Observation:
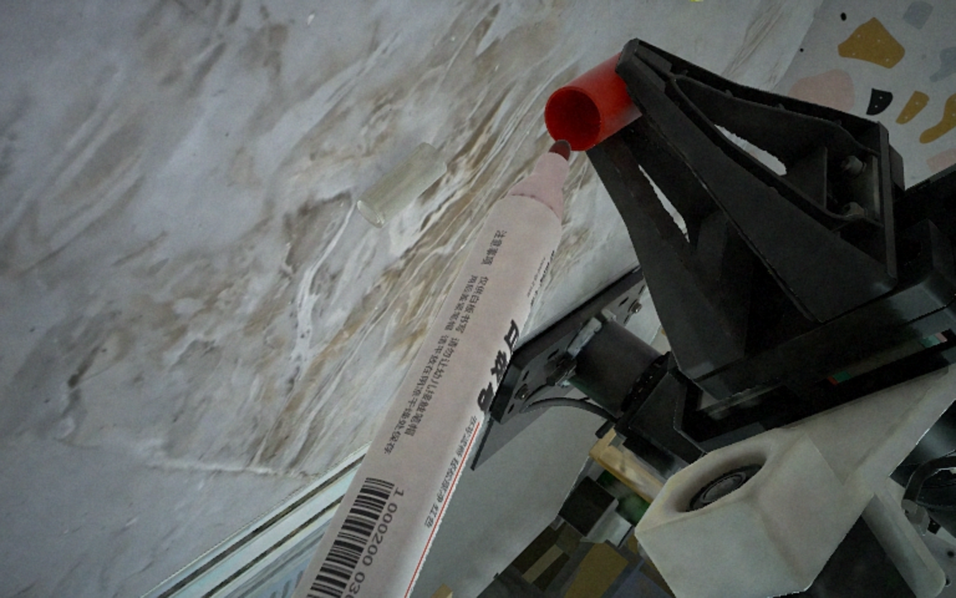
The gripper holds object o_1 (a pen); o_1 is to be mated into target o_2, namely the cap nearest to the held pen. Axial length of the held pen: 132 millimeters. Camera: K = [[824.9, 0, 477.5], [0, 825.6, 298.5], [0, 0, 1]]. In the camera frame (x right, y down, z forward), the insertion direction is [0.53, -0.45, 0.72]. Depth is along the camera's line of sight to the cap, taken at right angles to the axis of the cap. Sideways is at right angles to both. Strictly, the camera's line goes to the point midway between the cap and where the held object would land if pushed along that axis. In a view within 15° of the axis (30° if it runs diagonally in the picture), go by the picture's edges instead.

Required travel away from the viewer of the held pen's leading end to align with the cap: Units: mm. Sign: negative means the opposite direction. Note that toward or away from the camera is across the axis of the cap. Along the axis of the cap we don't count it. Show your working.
Leading end at [564, 142], cap at [573, 119]
Gap along the axis ≈ 9.5 mm
Pushed straight in, it lands at [583, 129]
Its miss has a component of 3.1 px toward the viewer
Scale that way ≈ 3.75 px/mm
Offset = 3.1 / 3.75 = 0.8 mm
Answer: 0.8
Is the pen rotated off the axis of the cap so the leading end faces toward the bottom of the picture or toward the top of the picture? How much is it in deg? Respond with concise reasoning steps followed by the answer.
Leading end at [564, 142]
50 mm back along its center line: [486, 308]
If it were straight, that would be at [437, 229]
The difference has a component of 95.4 px toward the bottom of the picture
At about 5.41 px/mm, that's 95.4 / 5.41 = 17.6 mm
Its back end leans asin(17.6 / 50) = 21° that way, so its leading end points toward the top of the picture
Answer: Up, 21°
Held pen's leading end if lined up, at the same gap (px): [554, 132]
